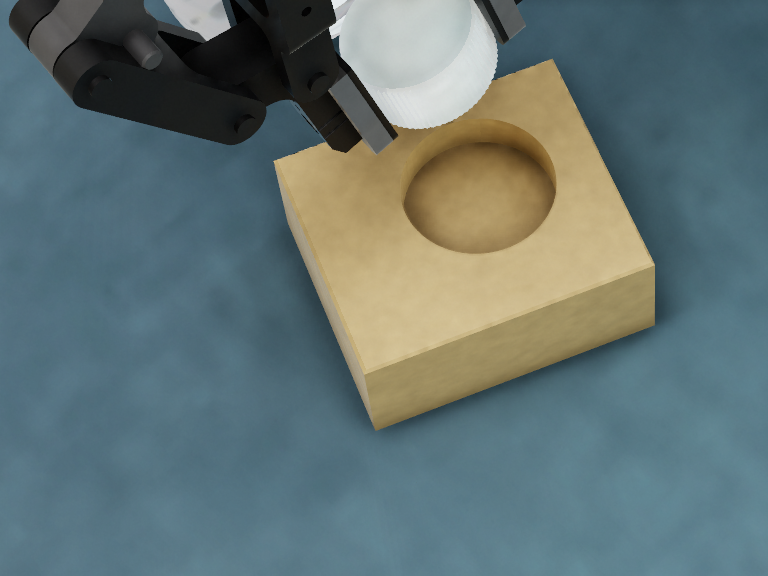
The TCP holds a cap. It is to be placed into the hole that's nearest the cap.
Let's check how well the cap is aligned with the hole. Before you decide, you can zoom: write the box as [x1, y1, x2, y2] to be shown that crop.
[240, 0, 650, 410]
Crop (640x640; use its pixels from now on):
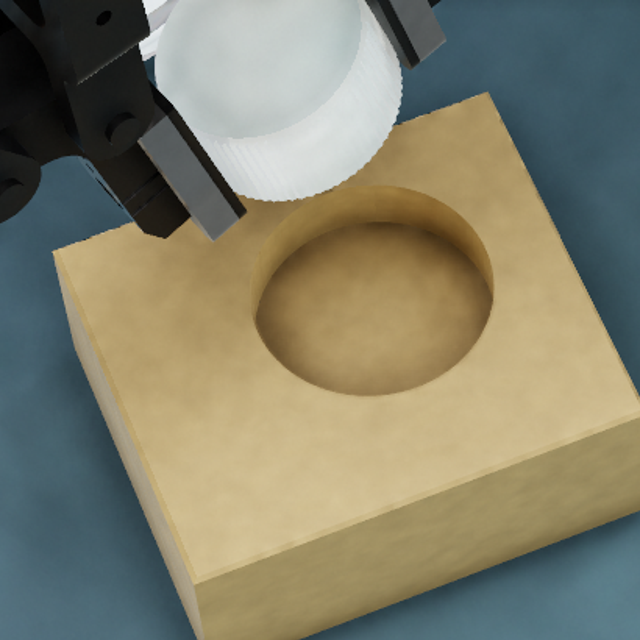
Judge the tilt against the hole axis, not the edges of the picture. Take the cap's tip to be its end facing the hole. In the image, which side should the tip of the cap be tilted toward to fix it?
Left
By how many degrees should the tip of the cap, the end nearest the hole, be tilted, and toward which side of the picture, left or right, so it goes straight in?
14° to the left
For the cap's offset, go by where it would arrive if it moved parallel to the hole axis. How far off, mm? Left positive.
7.9 mm
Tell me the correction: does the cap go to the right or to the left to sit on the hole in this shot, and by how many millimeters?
To the right, 7.9 millimeters
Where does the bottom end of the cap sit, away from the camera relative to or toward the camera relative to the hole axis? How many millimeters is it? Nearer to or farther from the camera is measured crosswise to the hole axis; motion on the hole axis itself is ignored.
away, 14.1 mm
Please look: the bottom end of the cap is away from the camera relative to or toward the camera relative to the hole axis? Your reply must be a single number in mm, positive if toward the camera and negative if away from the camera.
-14.1
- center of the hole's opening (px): (371, 289)
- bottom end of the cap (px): (295, 104)
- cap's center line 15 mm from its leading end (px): (263, 52)
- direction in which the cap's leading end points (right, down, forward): [0.32, 0.43, 0.84]
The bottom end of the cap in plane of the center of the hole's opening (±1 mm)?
no
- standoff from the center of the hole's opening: 31.3 mm
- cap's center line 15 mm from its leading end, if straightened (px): (288, 46)
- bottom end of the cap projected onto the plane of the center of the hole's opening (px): (310, 216)
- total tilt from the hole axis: 14 degrees
